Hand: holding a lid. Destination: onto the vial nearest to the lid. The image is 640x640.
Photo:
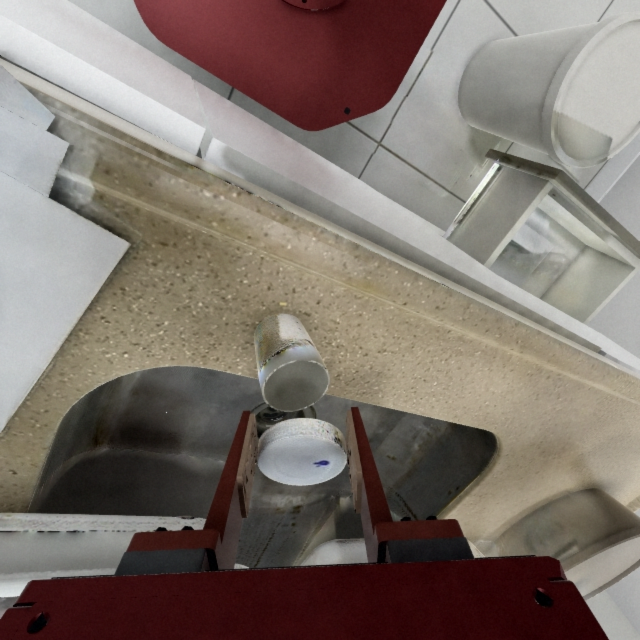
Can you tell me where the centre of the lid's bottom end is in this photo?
(302,444)

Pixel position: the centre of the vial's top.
(296,387)

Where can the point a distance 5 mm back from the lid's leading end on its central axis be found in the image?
(302,453)

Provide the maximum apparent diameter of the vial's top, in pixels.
70 px

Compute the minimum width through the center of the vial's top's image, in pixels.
49 px

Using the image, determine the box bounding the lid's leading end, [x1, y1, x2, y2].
[258, 417, 345, 468]

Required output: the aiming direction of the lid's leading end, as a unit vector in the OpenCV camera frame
[-0.04, -0.61, 0.79]

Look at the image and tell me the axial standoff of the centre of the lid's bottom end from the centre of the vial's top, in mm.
33.0 mm

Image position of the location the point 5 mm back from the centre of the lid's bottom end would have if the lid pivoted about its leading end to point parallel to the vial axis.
(304,453)

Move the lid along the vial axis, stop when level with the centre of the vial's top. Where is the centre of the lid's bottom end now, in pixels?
(288,397)

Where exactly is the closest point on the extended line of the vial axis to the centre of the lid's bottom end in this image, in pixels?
(312,433)

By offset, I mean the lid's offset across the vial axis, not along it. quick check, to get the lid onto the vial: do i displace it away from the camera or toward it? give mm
toward the camera, 5.3 mm

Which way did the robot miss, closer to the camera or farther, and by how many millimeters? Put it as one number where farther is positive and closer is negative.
+5.3 mm

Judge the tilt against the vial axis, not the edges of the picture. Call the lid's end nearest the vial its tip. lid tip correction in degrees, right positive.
-14

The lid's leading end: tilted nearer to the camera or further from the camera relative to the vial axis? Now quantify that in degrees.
Nearer, 1 degree
